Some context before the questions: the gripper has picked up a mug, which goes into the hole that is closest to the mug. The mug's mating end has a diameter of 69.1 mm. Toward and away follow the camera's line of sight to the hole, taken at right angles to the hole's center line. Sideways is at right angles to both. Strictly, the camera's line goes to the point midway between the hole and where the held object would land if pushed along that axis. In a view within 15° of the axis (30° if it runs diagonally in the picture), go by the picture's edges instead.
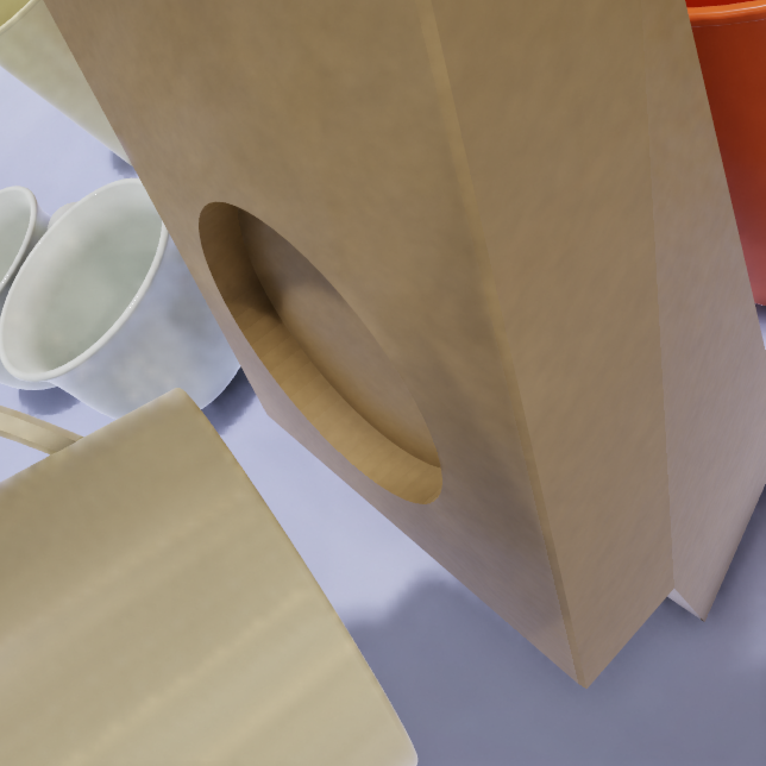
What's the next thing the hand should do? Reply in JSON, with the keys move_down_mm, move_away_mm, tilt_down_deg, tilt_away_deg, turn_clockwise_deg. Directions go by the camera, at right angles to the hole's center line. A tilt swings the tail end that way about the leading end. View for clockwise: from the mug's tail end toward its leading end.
{"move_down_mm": -25.3, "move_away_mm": 10.2, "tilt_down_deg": 5, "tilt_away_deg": -3, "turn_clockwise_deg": 0}

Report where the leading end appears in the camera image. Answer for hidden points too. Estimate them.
[288, 561]

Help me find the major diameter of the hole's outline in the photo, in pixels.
372 px

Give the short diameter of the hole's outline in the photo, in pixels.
105 px

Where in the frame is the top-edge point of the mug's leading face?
[179, 388]

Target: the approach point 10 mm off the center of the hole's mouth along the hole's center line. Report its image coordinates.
[269, 389]

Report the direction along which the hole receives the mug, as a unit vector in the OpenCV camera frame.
[0.76, -0.57, 0.31]

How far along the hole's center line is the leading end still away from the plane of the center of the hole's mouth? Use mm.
28 mm

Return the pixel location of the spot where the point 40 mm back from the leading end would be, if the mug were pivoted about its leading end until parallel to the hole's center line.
[78, 746]

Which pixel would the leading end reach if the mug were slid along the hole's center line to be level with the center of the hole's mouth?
[407, 455]
